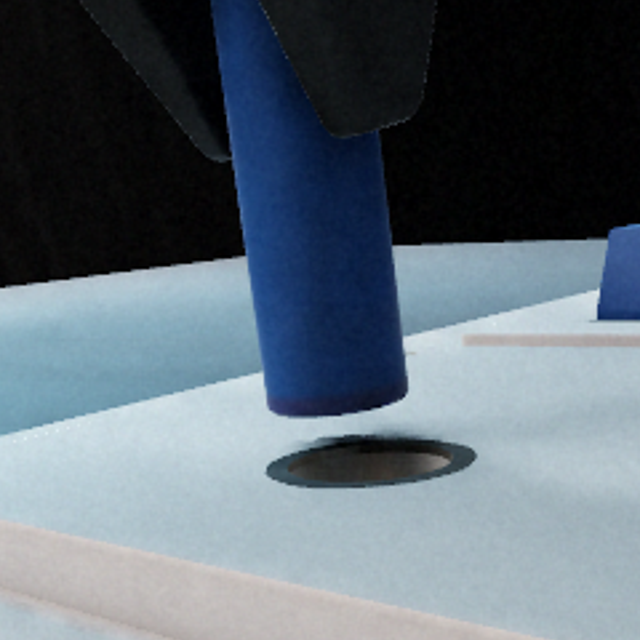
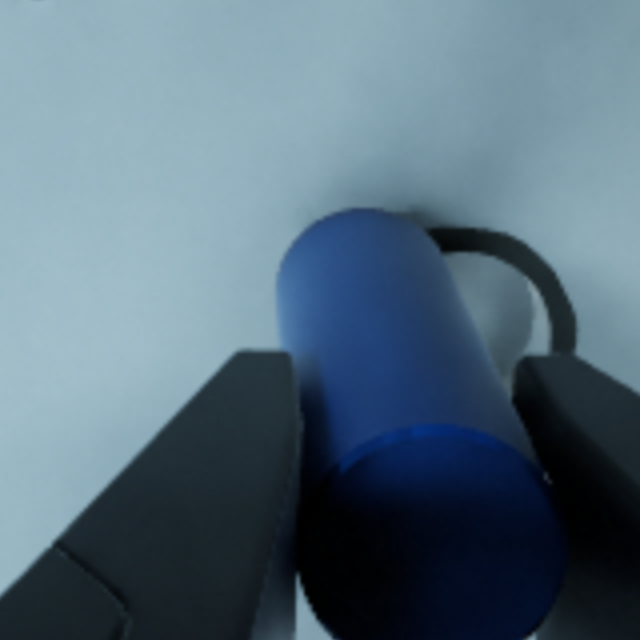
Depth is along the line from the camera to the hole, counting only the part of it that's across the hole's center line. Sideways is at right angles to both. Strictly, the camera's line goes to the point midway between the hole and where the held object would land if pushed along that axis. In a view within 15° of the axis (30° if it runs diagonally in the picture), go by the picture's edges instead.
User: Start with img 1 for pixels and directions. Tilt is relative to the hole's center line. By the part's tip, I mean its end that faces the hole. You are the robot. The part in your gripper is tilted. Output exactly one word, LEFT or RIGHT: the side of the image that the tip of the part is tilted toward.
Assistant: RIGHT
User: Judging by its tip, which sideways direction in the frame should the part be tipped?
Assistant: Left
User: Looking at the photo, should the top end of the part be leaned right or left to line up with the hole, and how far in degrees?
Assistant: Right, 2°
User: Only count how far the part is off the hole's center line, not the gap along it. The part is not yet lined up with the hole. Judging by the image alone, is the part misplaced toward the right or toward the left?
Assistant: Toward the left
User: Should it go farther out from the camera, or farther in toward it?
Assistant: Farther in toward the camera, 11 mm.
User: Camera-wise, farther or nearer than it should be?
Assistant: Farther
